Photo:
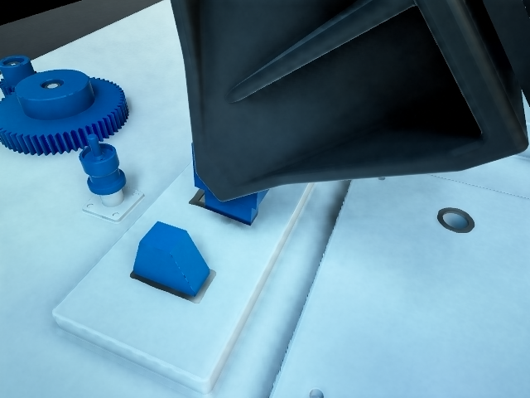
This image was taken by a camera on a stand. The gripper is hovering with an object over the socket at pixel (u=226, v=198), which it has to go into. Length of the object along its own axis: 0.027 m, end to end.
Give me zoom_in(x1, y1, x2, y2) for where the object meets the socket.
zoom_in(180, 170, 310, 300)
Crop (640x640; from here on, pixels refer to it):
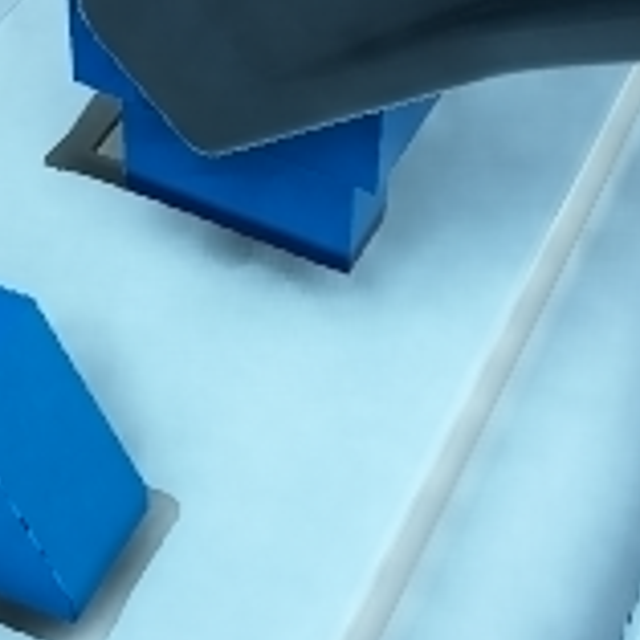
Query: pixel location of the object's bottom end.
[261, 194]
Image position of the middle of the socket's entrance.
[228, 142]
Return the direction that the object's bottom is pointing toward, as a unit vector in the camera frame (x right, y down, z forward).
[-0.08, 0.71, 0.70]
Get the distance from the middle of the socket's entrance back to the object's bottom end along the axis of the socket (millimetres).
8.5
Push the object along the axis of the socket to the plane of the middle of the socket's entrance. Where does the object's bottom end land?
[266, 281]
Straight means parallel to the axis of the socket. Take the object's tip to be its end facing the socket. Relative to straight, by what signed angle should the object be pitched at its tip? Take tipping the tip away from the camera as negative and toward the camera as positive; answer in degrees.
+2.5°
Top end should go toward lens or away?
away
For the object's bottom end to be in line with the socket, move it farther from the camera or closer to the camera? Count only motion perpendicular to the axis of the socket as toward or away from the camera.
farther
